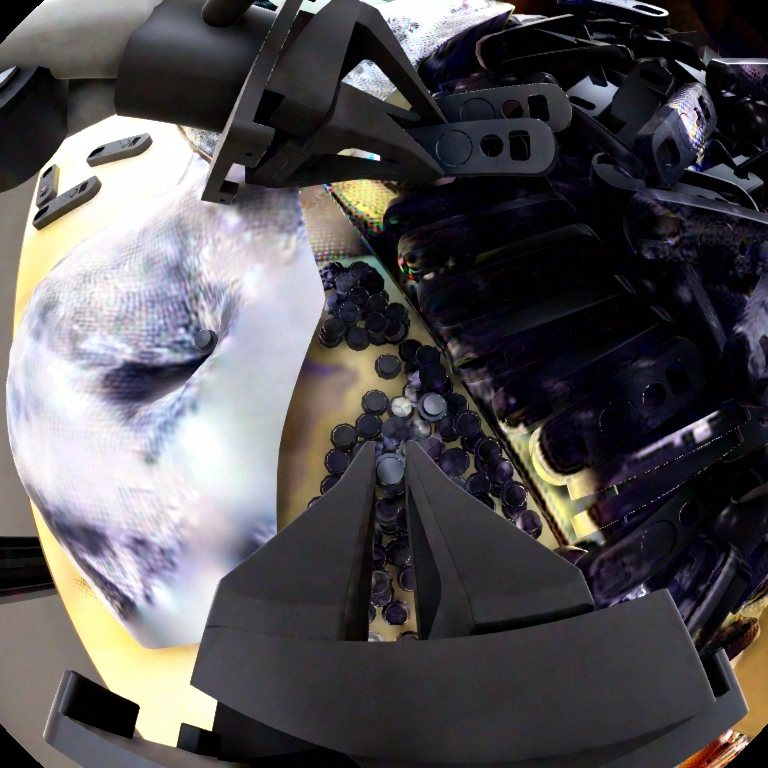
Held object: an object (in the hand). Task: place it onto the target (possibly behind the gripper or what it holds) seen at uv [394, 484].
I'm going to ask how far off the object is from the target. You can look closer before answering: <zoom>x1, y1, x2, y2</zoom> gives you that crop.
<zoom>340, 410, 440, 510</zoom>
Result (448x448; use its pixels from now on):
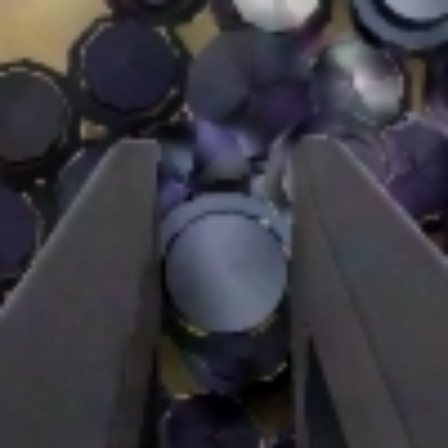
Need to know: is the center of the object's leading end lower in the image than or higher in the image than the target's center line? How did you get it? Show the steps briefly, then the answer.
Leading end at (223,277), target at (245,334)
Gap along the axis ≈ 28.6 mm
Pushed straight on, it lands at (210,295)
Its miss has a component of 39.7 px up in the image
Scale that way ≈ 10.33 px/mm
Offset = 39.7 / 10.33 = 3.8 mm
=> higher
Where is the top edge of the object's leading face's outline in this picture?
(223,194)
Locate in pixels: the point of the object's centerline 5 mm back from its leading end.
(226,272)
